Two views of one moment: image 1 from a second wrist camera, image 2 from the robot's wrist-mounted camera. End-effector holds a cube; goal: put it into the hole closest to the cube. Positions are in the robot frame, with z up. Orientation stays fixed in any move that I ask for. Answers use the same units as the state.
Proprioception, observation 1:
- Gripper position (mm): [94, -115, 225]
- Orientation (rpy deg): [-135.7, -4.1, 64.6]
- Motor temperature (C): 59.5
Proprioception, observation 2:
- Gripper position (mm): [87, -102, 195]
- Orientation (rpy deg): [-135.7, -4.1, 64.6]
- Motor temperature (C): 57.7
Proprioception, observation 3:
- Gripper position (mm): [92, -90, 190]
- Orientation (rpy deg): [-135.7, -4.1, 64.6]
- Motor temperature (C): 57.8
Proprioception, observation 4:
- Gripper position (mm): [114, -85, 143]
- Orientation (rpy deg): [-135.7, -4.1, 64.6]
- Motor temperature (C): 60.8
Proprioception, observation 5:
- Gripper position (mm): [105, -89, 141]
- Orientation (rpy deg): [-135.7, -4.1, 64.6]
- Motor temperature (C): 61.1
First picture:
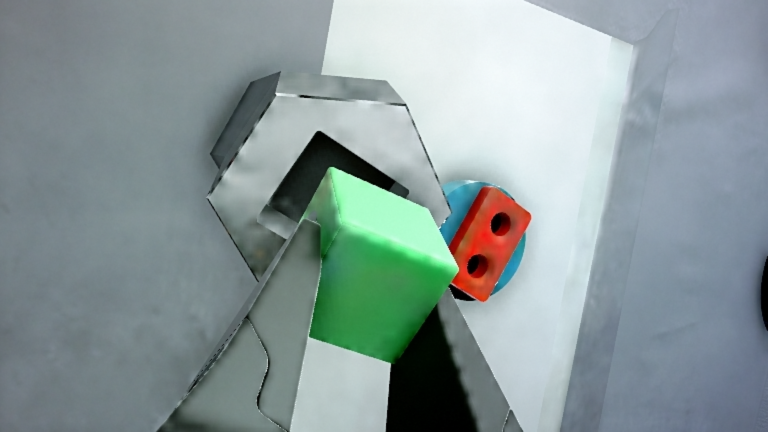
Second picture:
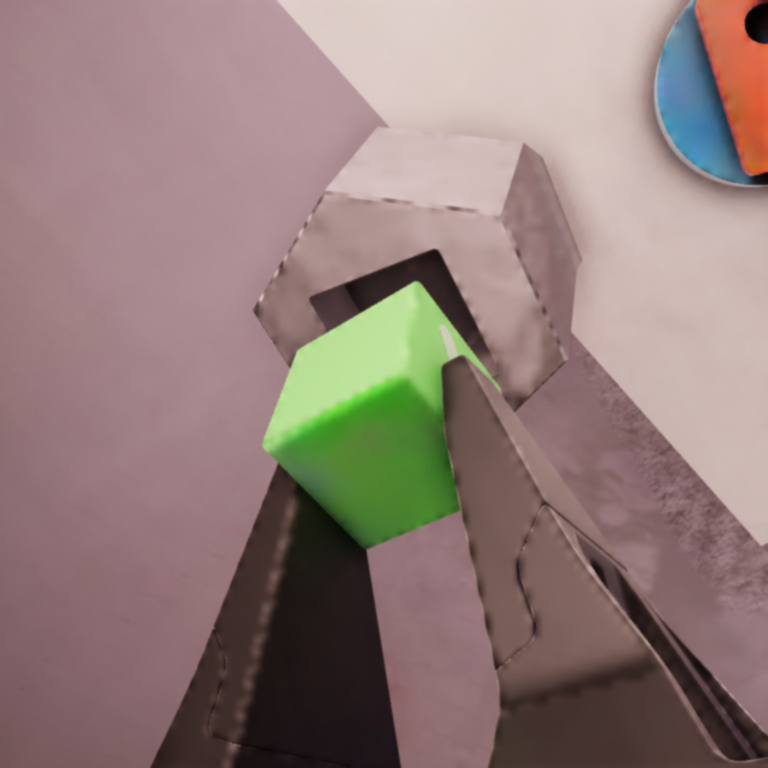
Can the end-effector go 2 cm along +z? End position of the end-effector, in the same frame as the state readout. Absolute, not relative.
[105, -89, 161]
